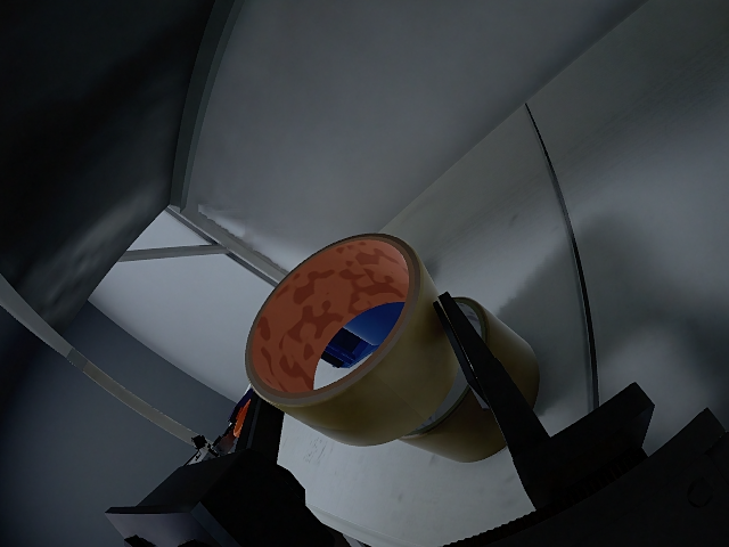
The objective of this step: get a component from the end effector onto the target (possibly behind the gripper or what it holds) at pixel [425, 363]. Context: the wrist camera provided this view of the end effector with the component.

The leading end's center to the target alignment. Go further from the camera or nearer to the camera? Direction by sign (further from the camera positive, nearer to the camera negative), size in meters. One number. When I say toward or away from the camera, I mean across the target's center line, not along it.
-0.0008

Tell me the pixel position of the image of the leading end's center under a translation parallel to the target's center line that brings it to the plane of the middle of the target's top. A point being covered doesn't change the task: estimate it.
(412, 383)

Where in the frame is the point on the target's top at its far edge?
(392, 347)

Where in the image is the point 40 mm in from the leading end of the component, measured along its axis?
(331, 316)

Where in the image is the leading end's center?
(375, 362)

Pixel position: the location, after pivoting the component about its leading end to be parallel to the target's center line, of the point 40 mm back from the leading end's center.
(307, 322)

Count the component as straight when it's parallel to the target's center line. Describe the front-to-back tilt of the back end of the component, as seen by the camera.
Leaning toward the camera

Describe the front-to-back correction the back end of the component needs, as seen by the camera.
Leaning away from the camera

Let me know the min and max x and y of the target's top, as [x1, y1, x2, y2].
[375, 295, 488, 439]

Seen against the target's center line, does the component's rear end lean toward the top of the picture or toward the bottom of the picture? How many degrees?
up, 11°

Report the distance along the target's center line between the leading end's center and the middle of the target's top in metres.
0.0250 m

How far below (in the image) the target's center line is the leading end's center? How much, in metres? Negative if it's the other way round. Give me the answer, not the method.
0.0120

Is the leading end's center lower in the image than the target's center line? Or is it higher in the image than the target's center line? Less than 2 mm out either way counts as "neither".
lower
